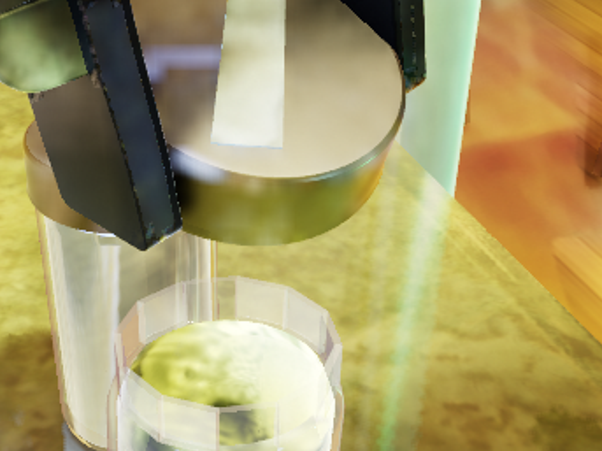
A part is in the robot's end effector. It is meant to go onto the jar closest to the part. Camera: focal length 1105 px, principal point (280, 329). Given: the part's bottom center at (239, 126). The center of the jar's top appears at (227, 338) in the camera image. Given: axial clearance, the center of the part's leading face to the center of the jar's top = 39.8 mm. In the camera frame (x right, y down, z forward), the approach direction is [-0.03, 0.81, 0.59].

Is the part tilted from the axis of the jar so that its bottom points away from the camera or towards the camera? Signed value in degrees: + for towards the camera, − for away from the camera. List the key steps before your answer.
If it were straight, the part would be seen about 64° from end-on
It's seen about 44° from end-on
Its top leans 64 - 44 = 20° towards the camera, so its bottom points away from the camera
So: -20
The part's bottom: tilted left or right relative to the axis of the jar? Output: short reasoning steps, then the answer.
Bottom at (239, 126)
10 mm back along its center line: (251, 79)
If it were straight, that would be at (240, 64)
The difference has a component of 10.9 px right
At about 6.88 px/mm, that's 10.9 / 6.88 = 1.6 mm
Its top leans asin(1.6 / 10) = 9° that way, so its bottom points left
So: Left
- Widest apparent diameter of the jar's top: 227 px
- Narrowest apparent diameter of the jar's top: 136 px
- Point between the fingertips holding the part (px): (257, 154)
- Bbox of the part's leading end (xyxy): [87, 22, 383, 247]
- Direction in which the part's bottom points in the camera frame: [-0.20, 0.54, 0.82]
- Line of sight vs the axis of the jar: 53 deg
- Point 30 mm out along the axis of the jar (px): (228, 185)
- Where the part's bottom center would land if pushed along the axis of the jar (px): (237, 337)
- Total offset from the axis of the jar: 1.8 mm
